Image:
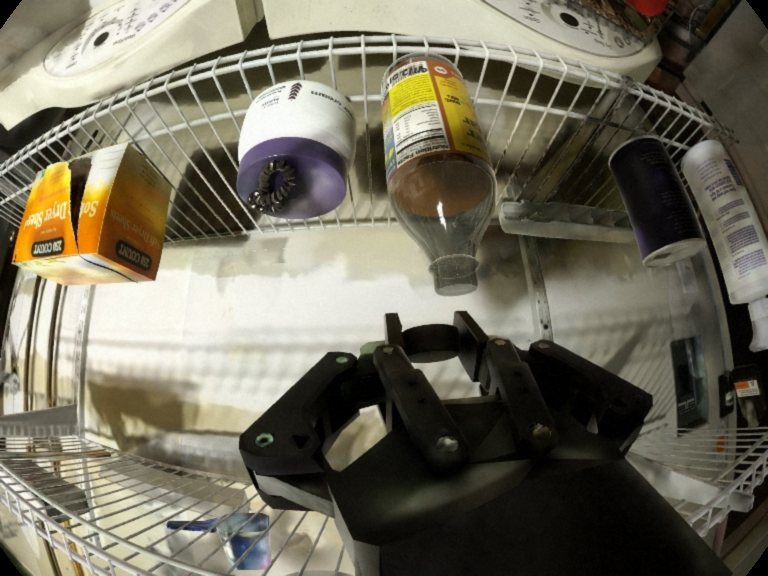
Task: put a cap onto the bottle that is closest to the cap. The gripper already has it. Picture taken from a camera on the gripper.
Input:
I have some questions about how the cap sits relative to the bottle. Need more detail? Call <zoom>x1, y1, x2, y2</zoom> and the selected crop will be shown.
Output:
<zoom>350, 250, 530, 430</zoom>
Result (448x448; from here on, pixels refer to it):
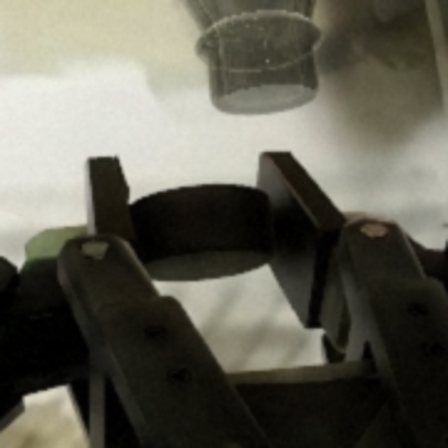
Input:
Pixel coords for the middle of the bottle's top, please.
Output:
(265, 101)
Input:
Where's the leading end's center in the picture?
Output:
(197, 207)
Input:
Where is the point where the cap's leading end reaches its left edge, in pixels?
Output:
(124, 215)
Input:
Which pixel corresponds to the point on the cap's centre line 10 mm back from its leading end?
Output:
(201, 254)
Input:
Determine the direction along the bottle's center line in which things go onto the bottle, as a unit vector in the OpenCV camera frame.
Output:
[-0.03, -0.95, 0.31]
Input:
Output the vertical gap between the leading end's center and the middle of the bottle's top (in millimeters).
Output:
23.7 mm
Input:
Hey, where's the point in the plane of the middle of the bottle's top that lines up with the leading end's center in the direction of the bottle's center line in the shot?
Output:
(189, 97)
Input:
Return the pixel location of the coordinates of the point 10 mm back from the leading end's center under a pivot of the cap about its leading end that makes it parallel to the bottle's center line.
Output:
(200, 255)
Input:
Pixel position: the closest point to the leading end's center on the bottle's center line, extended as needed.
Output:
(275, 206)
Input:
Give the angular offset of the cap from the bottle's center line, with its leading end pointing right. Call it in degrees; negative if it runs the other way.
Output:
-2
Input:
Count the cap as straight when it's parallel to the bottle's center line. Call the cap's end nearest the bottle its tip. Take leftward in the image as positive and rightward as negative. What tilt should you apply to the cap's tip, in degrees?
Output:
-2°
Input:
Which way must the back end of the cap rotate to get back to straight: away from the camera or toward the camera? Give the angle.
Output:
Away from the camera, 7°
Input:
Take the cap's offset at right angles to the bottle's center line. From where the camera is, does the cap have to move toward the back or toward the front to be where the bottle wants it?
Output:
back
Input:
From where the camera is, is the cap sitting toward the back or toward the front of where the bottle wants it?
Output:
front
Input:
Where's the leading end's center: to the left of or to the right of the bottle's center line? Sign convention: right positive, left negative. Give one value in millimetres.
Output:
-16.4
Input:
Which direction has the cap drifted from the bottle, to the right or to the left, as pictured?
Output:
It has drifted to the left.
